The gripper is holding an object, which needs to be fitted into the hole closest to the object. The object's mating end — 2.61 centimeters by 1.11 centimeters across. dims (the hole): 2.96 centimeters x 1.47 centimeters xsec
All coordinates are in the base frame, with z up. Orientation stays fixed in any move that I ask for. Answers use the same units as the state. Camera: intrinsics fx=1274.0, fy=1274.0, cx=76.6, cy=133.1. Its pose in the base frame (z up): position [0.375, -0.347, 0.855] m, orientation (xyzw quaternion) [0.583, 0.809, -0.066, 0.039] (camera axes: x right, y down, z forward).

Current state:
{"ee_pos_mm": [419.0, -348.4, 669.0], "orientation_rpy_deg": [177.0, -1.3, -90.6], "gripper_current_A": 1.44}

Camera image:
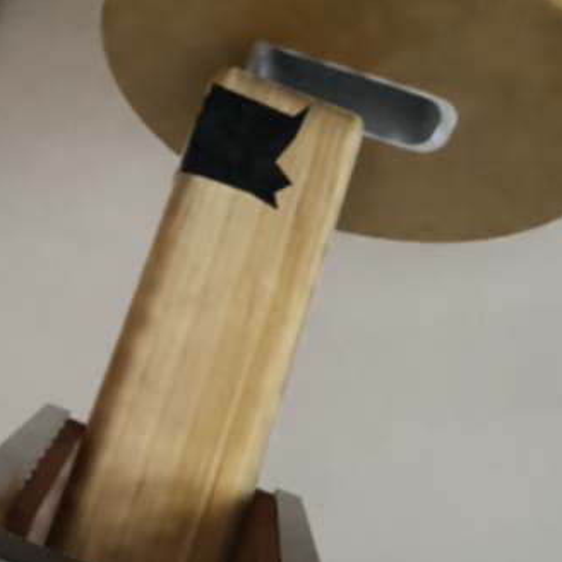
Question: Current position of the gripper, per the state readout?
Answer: [419.0, -348.4, 669.0]

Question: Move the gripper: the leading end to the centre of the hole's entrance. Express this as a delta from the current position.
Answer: [-2.8, 9.0, 0.0]

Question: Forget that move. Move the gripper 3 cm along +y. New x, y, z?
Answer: [419.0, -318.4, 669.0]

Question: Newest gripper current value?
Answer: 1.44 A
